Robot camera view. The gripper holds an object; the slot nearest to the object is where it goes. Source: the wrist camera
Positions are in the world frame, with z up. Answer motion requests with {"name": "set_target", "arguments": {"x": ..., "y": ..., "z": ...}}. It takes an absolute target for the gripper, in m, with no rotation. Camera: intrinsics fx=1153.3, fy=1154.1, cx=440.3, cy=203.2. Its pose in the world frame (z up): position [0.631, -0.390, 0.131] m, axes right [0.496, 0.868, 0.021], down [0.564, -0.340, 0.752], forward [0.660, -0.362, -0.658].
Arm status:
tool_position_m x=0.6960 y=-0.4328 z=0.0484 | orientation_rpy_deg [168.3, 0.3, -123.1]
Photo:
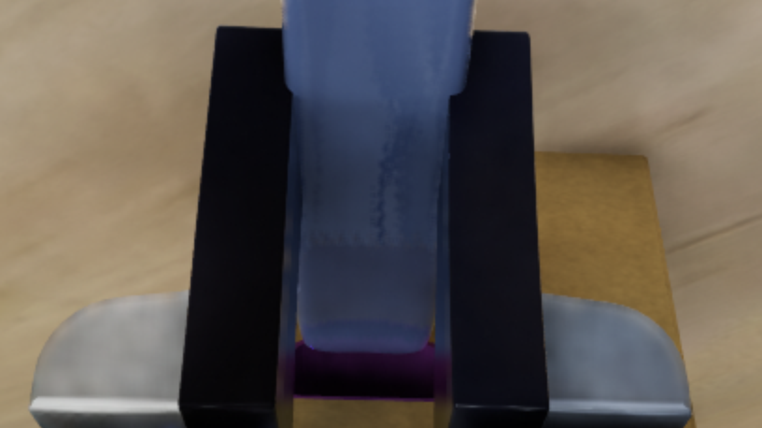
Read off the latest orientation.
[168.3, 0.3, -123.1]

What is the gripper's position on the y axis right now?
-0.4328

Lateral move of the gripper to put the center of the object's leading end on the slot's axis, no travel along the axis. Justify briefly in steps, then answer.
Now at x=0.6960 y=-0.4328 z=0.0484
Move by x=0.0002 y=0.0003 z=0.0015
x: 0.6960 + 0.0002 = 0.6962
y: -0.4328 + 0.0003 = -0.4325
z: 0.0484 + 0.0015 = 0.0499
So: {"name": "set_target", "arguments": {"x": 0.6962, "y": -0.4325, "z": 0.0499}}
